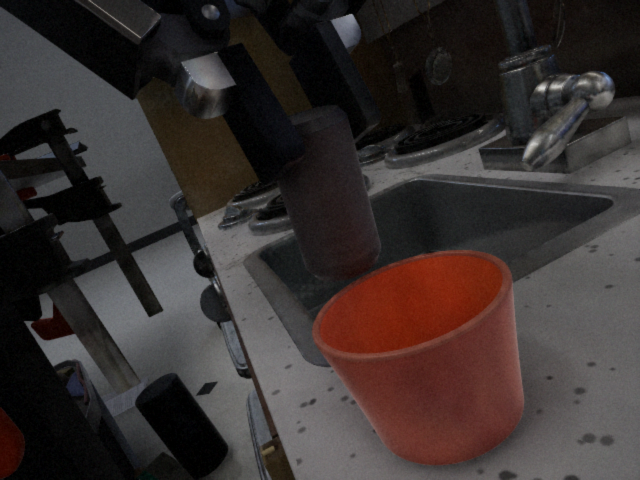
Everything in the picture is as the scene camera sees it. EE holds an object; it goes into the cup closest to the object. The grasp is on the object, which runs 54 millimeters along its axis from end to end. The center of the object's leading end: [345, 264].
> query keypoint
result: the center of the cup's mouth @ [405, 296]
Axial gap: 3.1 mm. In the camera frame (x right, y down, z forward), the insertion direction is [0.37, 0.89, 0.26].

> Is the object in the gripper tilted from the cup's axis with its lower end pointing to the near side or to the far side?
far side
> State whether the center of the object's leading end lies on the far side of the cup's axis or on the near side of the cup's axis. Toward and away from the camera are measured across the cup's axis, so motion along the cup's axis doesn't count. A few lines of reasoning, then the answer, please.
Lower end at [345, 264], cup at [405, 296]
Gap along the axis ≈ 3.1 mm
Pushed straight in, it lands at [348, 271]
Its miss has a component of 42.5 px to the far side
Scale that way ≈ 1.18 px/mm
Offset = 42.5 / 1.18 = 36.0 mm
So: far side
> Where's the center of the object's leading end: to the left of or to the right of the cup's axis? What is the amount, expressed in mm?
left, 14.0 mm
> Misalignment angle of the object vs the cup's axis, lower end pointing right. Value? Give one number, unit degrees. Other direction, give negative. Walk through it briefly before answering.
Lower end at [345, 264]
50 mm back along its center line: [305, 128]
If it were straight, that would be at [291, 130]
The difference has a component of 13.9 px right
At about 3.09 px/mm, that's 13.9 / 3.09 = 4.5 mm
Its tail end leans asin(4.5 / 50) = 5° that way, so its lower end points left
So: -5
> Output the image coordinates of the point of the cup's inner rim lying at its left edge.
[318, 329]
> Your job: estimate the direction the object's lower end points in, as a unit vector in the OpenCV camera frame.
[0.28, 0.88, 0.38]
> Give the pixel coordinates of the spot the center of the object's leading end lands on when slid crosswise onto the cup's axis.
[401, 286]
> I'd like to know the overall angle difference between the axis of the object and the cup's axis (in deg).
9°
